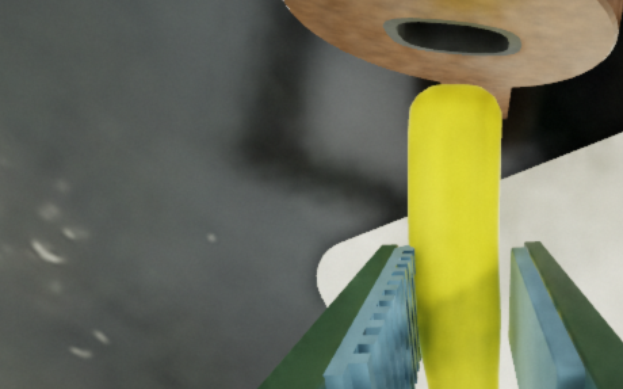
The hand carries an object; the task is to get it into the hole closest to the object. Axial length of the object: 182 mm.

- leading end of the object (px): [450, 86]
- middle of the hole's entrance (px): [453, 39]
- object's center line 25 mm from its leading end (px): [456, 208]
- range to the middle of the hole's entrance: 9.4 cm
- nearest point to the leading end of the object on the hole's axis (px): [449, 85]
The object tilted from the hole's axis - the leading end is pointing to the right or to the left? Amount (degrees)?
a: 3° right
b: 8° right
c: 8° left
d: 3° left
c
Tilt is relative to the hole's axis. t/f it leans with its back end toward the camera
true
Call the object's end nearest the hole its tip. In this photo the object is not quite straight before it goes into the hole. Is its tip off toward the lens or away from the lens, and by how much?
Away from the lens, 13°
